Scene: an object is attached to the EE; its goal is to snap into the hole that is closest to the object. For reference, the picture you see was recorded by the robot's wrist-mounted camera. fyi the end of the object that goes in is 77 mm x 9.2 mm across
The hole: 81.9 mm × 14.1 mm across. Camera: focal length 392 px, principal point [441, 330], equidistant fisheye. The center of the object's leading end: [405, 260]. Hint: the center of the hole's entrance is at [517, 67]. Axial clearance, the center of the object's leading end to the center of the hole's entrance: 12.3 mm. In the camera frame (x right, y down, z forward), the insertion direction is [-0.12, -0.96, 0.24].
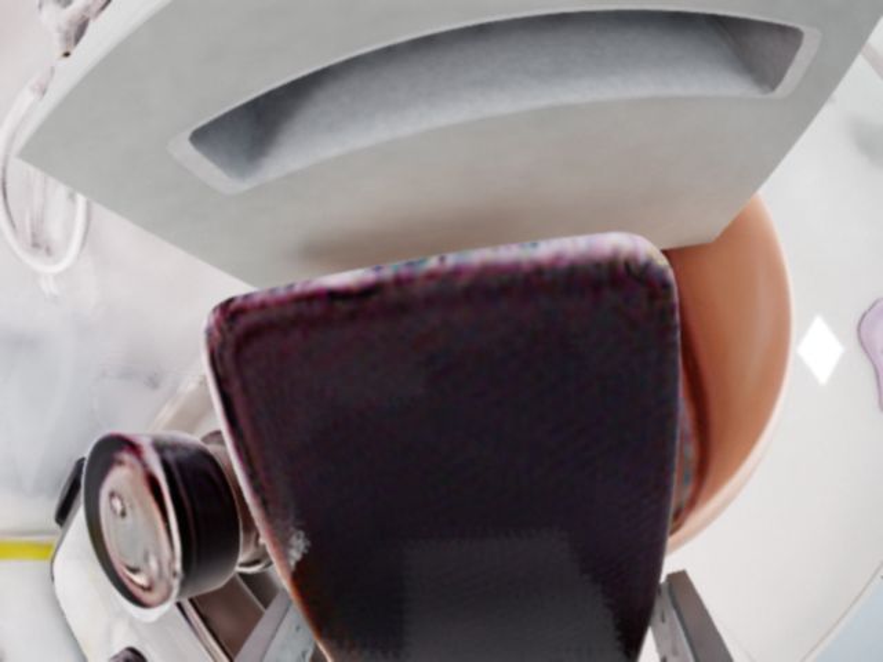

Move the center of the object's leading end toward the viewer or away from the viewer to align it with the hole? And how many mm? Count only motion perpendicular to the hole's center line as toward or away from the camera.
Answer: Toward, 21.3 mm
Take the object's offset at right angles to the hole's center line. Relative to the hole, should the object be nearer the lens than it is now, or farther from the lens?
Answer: Nearer
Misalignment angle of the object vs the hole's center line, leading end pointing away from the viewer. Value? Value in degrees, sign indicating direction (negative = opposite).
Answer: -23
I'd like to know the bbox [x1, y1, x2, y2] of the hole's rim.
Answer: [180, 30, 809, 188]
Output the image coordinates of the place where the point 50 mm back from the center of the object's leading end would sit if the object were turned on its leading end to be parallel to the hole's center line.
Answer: [448, 610]
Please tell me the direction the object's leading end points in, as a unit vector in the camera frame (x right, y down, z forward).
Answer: [-0.16, -0.98, -0.15]
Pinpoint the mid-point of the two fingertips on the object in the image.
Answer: [476, 623]
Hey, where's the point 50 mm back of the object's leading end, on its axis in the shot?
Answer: [457, 544]
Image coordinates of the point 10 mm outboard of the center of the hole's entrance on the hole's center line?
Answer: [540, 127]
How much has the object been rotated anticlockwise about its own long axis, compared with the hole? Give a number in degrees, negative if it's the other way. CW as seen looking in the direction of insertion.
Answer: -3
